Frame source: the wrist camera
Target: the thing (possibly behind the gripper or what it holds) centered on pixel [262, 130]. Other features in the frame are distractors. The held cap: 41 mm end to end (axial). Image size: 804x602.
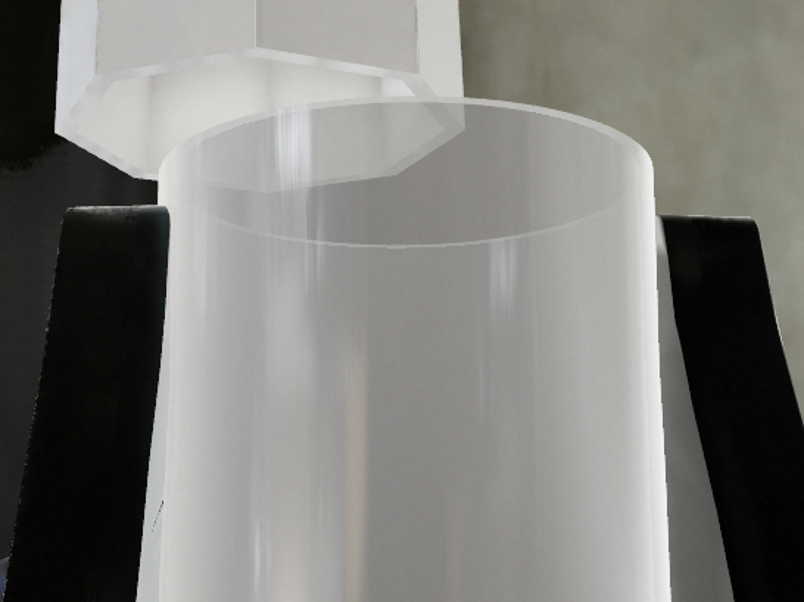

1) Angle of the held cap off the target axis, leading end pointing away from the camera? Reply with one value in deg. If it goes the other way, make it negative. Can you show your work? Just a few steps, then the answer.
If it were straight, the held cap would be seen about 72° from end-on
It's seen about 72° from end-on
Its tail end leans 72 - 72 = 0°
Answer: 0

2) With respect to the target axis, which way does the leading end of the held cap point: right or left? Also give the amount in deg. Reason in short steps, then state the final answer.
Leading end at (406, 185)
20 mm back along its center line: (410, 462)
If it were straight, that would be at (417, 462)
The difference has a component of 7.1 px left
At about 14.52 px/mm, that's 7.1 / 14.52 = 0.5 mm
Its tail end leans asin(0.5 / 20) = 1° that way, so its leading end points right
Answer: 1° right

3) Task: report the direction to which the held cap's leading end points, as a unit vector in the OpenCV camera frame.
[-0.02, -0.95, 0.31]

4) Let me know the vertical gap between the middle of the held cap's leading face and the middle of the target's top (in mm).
4.7

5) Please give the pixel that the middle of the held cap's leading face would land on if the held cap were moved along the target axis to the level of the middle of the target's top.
(404, 126)
